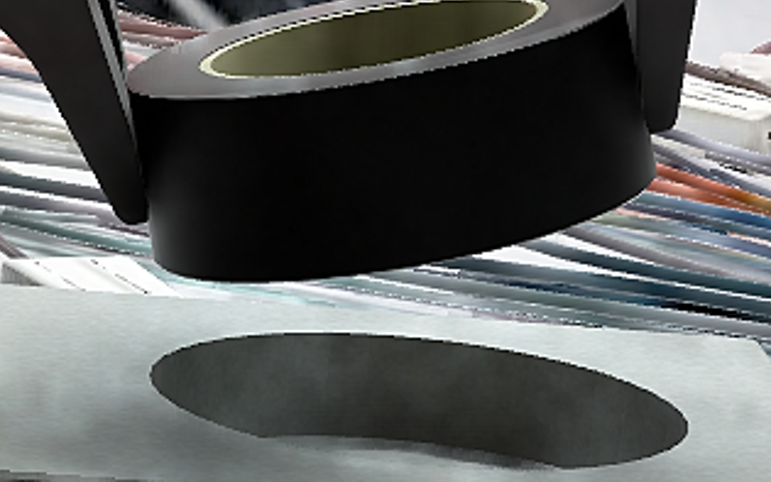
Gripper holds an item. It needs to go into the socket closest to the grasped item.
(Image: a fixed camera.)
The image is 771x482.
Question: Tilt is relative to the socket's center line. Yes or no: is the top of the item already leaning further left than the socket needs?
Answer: yes

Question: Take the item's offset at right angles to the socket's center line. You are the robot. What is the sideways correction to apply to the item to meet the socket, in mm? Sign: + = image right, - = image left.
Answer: +3.6 mm

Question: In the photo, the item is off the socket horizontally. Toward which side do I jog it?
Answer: The right side

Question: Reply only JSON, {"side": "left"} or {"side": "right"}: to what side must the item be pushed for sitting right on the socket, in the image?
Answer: {"side": "right"}
